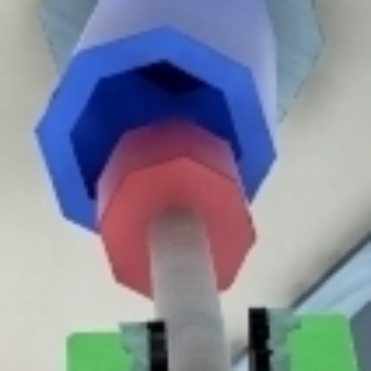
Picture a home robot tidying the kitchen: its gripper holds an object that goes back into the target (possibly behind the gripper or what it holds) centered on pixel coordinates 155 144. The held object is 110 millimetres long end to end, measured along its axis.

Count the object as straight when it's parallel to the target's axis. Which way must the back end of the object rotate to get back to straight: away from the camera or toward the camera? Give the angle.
Away from the camera, 2°

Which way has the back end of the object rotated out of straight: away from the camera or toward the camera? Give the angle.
Toward the camera, 2°

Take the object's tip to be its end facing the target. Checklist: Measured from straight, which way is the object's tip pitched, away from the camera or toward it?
The tip is pitched 2° away from the camera.

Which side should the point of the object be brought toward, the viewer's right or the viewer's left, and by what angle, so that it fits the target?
The viewer's right, 5°

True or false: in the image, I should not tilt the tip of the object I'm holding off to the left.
True

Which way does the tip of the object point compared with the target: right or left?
Left

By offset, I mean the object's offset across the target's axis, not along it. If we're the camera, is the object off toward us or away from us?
away from us

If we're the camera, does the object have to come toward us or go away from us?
toward us

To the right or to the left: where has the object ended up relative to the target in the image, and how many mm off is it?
To the right, 3.1 mm

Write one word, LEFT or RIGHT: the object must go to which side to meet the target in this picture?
LEFT

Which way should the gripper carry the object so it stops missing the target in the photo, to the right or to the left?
It should carry it to the left.
